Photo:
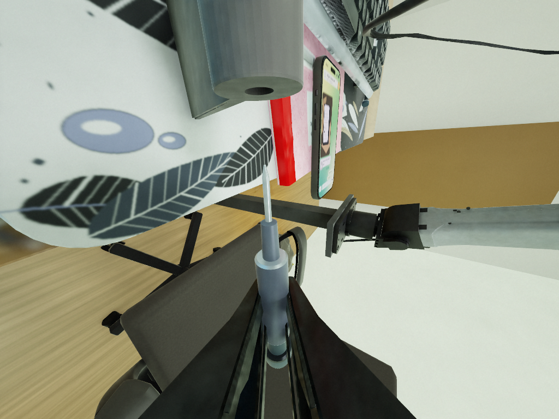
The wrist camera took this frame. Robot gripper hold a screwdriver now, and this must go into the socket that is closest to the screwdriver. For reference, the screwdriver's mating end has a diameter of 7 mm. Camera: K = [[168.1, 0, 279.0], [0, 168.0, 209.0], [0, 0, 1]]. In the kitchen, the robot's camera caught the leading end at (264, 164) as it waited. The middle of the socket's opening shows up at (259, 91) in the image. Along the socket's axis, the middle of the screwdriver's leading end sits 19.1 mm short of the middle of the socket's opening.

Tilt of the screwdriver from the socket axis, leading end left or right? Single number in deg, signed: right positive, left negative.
0.9

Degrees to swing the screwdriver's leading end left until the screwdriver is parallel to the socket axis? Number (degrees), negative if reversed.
0.9

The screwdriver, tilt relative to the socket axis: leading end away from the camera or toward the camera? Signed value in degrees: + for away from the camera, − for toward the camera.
-1.9

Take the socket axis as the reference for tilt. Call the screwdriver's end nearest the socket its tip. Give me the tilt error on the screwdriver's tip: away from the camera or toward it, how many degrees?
Toward the camera, 1.9°

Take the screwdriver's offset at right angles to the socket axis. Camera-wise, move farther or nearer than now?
Nearer
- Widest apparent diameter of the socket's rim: 29 px
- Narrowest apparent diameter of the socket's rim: 8 px
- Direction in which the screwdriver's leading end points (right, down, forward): [-0.04, -0.91, -0.41]
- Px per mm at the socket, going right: 3.8
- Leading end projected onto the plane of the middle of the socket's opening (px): (258, 93)
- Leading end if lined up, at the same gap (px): (265, 165)
